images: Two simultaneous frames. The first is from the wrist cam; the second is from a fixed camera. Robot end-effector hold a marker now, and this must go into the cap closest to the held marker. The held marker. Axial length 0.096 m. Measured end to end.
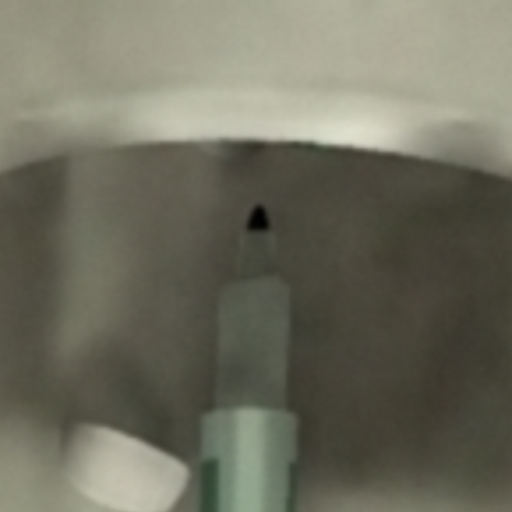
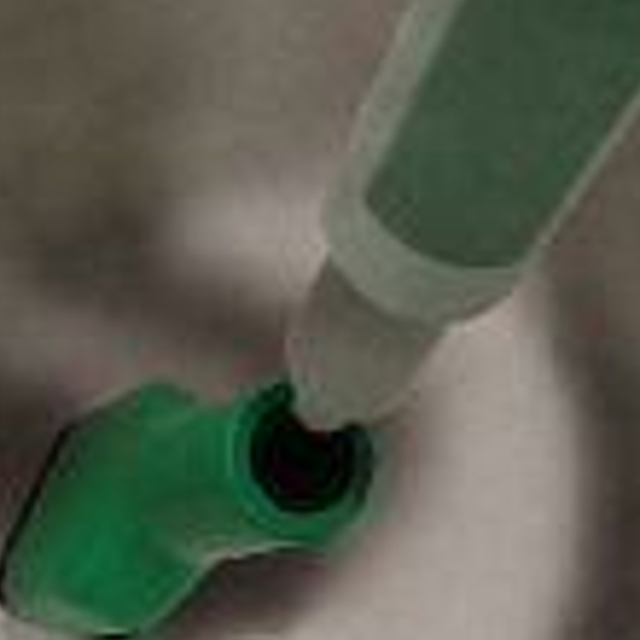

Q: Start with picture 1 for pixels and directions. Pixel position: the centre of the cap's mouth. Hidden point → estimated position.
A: [281, 136]

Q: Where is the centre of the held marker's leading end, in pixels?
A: [259, 205]

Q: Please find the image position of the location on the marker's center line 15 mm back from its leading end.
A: [252, 353]

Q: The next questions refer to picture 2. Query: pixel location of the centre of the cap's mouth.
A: [303, 456]

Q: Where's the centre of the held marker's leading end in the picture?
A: [308, 428]

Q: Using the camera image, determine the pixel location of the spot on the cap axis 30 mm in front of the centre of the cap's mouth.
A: [576, 370]

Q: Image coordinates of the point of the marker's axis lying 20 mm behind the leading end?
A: [414, 246]

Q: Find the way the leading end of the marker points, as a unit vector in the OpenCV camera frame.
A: [-0.26, 0.52, 0.82]

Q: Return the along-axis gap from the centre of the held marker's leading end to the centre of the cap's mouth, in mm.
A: 7.1 mm

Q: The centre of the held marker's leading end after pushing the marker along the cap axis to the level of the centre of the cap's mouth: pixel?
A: [259, 445]

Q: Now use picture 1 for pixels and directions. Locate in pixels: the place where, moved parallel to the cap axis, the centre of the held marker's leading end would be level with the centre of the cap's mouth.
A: [278, 131]

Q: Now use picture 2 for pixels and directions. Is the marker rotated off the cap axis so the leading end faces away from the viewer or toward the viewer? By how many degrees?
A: Away, 3 deg

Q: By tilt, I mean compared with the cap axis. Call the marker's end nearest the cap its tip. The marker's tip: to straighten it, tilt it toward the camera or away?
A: Toward, by 3°.

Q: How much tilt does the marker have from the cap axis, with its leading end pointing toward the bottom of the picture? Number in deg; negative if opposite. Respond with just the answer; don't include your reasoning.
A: 19

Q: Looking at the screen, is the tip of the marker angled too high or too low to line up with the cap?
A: Too low

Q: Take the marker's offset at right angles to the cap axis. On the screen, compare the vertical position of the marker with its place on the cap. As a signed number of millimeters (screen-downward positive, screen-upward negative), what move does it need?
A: +1.4 mm

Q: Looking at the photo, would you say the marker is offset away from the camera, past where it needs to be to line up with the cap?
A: No

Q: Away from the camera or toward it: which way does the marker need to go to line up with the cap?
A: away
